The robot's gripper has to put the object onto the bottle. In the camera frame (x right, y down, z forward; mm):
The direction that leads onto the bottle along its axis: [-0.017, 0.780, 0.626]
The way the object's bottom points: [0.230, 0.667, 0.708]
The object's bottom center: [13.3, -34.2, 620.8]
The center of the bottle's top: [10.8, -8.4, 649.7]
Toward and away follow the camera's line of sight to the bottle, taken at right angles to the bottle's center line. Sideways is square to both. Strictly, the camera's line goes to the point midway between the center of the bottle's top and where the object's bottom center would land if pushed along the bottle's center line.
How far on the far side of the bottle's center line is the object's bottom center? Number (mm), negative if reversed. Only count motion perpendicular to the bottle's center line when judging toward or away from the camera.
-6.4
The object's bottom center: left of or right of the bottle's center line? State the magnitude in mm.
2.0 mm right
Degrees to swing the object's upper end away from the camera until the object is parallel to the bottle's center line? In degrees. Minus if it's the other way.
9
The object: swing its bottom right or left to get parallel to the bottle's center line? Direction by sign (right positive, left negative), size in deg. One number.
-14
